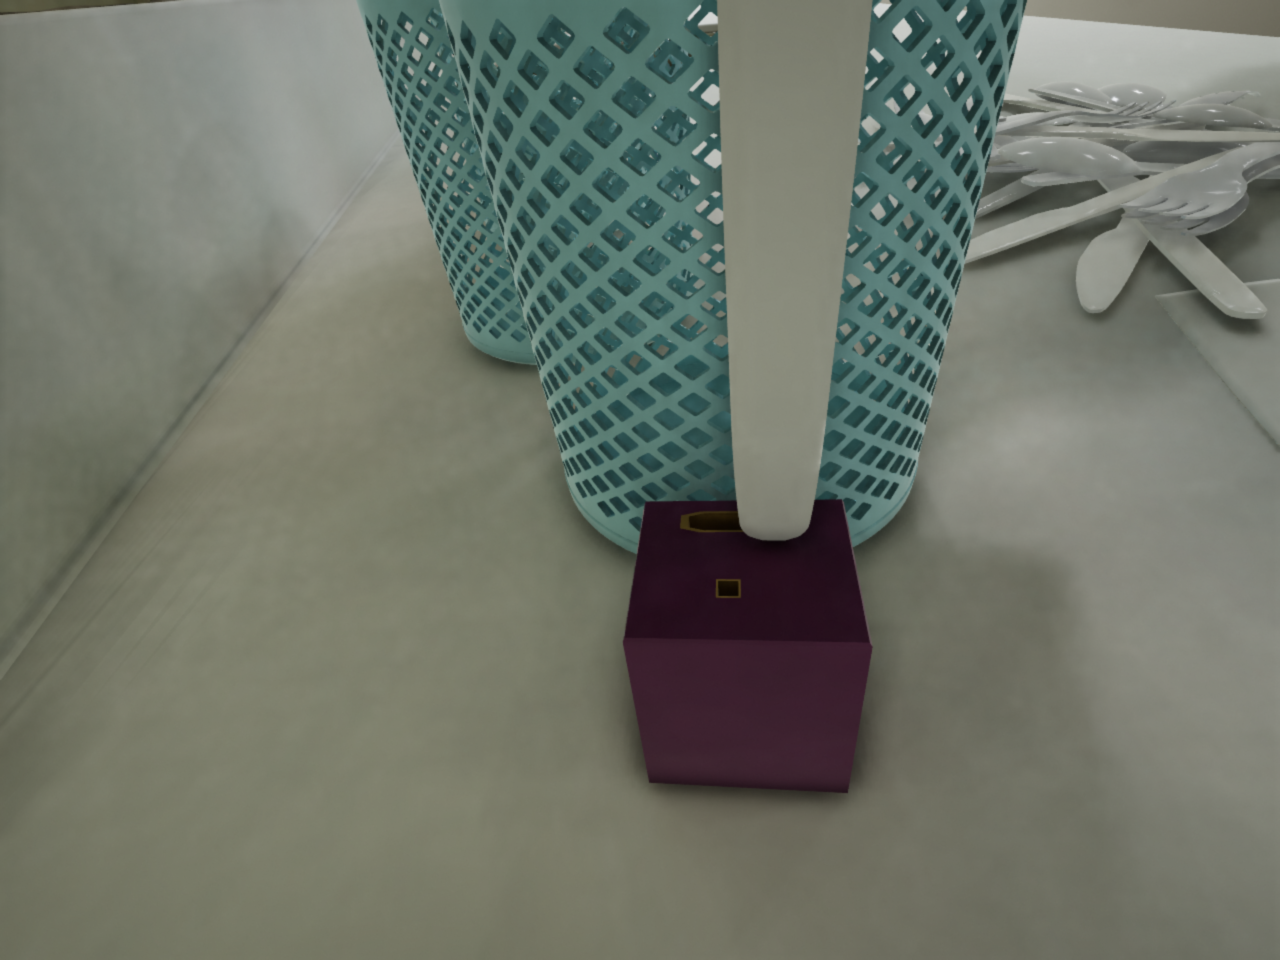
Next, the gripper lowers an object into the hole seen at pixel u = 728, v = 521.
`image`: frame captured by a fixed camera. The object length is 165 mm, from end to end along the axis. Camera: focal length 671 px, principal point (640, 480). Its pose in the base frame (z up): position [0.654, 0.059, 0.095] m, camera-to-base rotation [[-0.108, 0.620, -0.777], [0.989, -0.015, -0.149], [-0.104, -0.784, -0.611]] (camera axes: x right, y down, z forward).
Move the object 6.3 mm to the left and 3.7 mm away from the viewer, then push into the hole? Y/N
Yes. It's already straight, so go ahead.
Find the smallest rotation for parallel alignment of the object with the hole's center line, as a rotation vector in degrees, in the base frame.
[0, 1, 0]
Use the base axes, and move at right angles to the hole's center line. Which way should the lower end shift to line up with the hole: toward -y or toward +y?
-y
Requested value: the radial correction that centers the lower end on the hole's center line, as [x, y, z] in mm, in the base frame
[-3.8, -6.2, 0.0]
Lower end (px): (773, 536)
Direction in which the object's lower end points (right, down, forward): [0.10, 0.79, 0.60]
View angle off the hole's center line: 48°
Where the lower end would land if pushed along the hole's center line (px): (773, 539)
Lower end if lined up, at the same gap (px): (728, 518)
